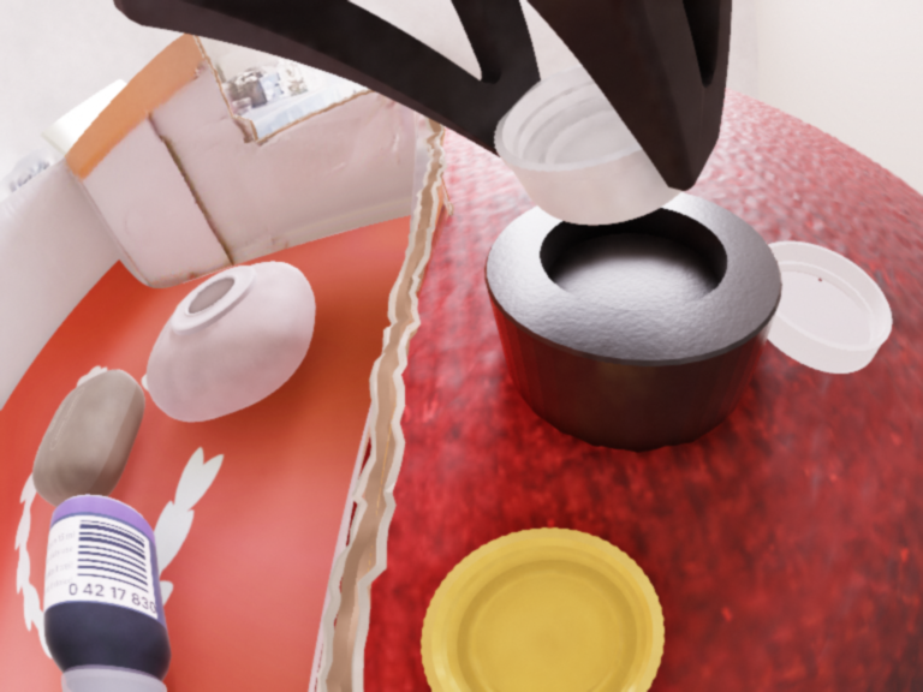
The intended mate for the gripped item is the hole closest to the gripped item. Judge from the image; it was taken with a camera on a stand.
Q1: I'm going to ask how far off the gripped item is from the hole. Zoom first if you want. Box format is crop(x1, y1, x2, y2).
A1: crop(460, 0, 820, 360)
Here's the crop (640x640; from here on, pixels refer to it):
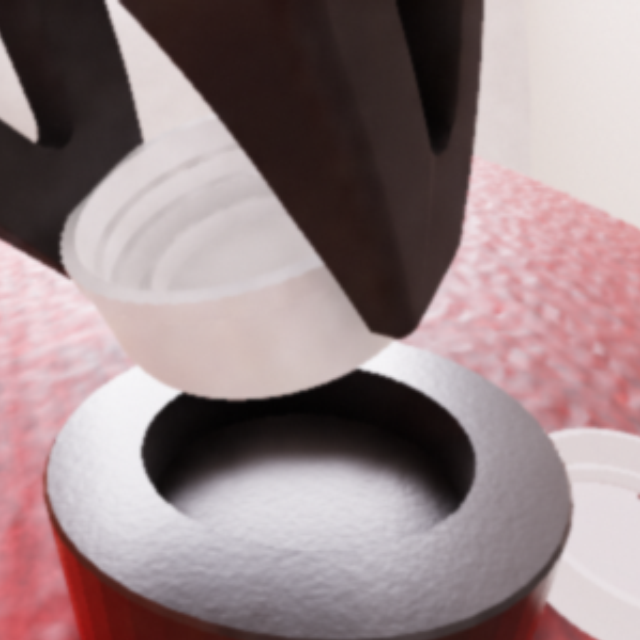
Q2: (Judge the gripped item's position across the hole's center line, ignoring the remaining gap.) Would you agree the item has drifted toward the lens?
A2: No
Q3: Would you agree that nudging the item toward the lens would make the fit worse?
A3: No
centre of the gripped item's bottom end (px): (270, 290)
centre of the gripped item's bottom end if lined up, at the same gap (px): (305, 298)
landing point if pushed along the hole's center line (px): (278, 426)
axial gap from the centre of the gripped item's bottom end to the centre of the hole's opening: 16.8 mm
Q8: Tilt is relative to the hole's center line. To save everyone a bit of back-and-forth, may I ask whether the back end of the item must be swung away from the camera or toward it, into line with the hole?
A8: Away
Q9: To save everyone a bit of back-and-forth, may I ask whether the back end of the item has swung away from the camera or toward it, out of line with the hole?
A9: Toward
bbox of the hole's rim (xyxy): [141, 363, 475, 550]
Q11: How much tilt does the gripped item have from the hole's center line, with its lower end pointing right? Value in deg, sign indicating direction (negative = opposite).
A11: 12
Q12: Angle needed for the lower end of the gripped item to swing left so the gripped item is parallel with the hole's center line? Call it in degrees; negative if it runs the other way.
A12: 12
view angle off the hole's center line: 58°
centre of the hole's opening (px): (308, 438)
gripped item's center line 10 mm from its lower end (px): (240, 213)
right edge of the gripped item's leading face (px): (426, 265)
